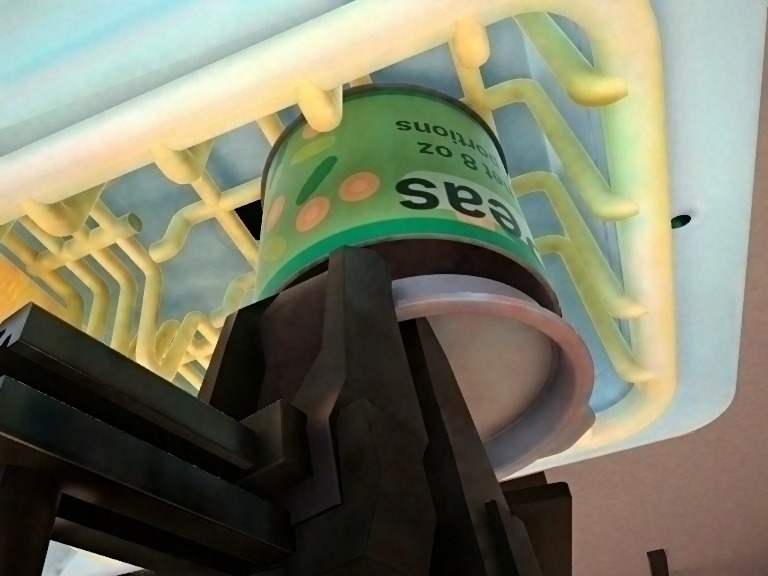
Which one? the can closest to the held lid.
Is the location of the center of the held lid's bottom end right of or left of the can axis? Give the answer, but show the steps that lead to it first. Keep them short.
Leading end at (417, 380), can at (406, 354)
Gap along the axis ≈ 3.8 mm
Pushed straight in, it lands at (415, 365)
Its miss has a component of 7.4 px right
Scale that way ≈ 4.82 px/mm
Offset = 7.4 / 4.82 = 1.5 mm
So: Right

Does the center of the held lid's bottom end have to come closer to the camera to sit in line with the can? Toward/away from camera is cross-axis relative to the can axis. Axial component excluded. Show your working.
Leading end at (417, 380), can at (406, 354)
Gap along the axis ≈ 3.8 mm
Pushed straight in, it lands at (415, 365)
Its miss has a component of 12.1 px farther from the camera
Scale that way ≈ 3.01 px/mm
Offset = 12.1 / 3.01 = 4.0 mm
So: Yes

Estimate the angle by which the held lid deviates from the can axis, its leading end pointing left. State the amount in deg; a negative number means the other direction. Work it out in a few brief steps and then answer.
Leading end at (417, 380)
10 mm back along its center line: (427, 420)
If it were straight, that would be at (424, 421)
The difference has a component of 3.7 px right
At about 5.18 px/mm, that's 3.7 / 5.18 = 0.7 mm
Its rear end leans asin(0.7 / 10) = 4° that way, so its leading end points left
So: 4

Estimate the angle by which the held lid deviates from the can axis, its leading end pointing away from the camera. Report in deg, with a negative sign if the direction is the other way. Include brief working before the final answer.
If it were straight, the held lid would be seen about 54° from end-on
It's seen about 53° from end-on
Its rear end leans 54 - 53 = 1° closer to the camera, so its leading end points farther from the camera
So: 1
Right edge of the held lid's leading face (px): (557, 352)
